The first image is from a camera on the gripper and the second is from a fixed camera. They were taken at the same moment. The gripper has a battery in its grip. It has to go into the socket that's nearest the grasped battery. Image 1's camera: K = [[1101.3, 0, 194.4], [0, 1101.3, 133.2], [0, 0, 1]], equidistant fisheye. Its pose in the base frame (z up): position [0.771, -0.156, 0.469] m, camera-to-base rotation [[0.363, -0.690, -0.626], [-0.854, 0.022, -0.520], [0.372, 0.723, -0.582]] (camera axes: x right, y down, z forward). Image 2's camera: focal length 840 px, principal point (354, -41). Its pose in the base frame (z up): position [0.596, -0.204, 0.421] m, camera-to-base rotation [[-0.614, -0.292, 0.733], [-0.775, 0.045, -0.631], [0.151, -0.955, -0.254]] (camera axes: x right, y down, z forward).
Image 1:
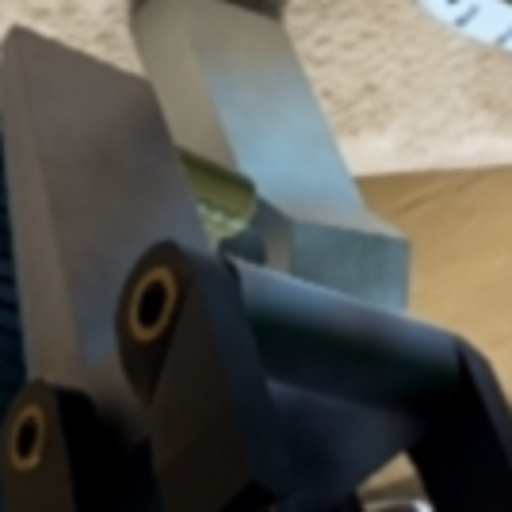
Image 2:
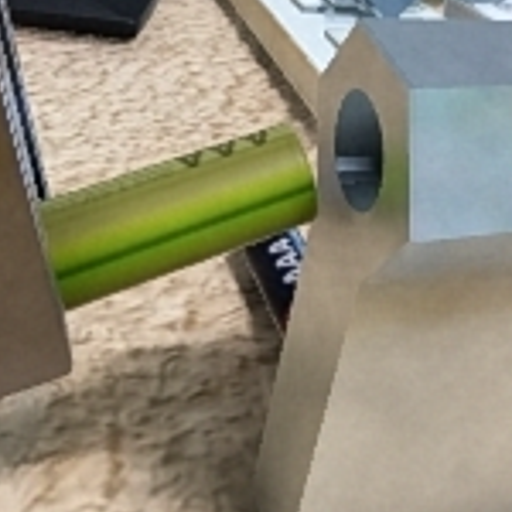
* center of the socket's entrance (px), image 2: (357, 150)
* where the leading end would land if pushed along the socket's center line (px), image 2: (326, 168)
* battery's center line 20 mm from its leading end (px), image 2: (105, 238)
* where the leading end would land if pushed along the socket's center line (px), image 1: (250, 208)
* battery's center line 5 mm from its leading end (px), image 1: (214, 196)
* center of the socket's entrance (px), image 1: (239, 259)
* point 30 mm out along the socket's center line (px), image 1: (95, 239)
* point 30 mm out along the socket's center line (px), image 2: (17, 169)
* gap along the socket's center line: 2.5 mm
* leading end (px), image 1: (239, 206)
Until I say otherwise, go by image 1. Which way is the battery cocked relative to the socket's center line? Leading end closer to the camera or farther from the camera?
closer
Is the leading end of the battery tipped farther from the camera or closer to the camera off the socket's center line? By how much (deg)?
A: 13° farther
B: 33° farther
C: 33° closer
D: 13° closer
D
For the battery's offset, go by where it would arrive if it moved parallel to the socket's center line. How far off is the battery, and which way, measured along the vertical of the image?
8.4 mm toward the top
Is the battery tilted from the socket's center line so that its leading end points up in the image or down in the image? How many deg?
down, 11°
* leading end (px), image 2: (303, 169)
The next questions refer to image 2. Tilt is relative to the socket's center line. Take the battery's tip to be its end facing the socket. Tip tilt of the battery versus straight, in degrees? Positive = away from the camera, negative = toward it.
-8°
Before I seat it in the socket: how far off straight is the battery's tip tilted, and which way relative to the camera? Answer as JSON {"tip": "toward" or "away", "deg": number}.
{"tip": "toward", "deg": 8}
